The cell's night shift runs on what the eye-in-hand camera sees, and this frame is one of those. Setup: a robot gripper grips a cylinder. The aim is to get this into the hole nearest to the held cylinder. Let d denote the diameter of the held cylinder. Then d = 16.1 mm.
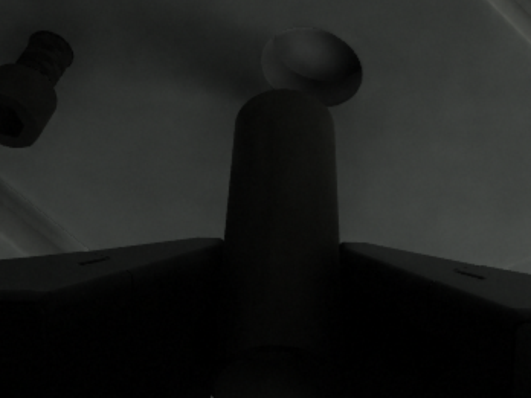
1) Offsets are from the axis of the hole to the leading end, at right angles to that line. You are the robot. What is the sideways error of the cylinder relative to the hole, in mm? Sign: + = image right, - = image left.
-1.2 mm
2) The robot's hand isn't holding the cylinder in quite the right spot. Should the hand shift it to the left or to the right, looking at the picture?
It should shift it to the right.
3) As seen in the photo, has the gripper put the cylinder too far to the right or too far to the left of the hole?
It has put it too far to the left.
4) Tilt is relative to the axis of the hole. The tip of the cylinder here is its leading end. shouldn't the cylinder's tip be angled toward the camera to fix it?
yes
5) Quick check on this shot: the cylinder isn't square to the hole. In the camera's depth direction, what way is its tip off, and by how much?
Away from the camera, 7°
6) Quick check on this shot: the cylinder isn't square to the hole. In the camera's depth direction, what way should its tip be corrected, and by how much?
Toward the camera, 7°
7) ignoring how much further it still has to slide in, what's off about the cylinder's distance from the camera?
it's too far
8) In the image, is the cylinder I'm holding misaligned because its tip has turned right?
No
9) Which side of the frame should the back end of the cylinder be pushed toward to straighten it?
Left
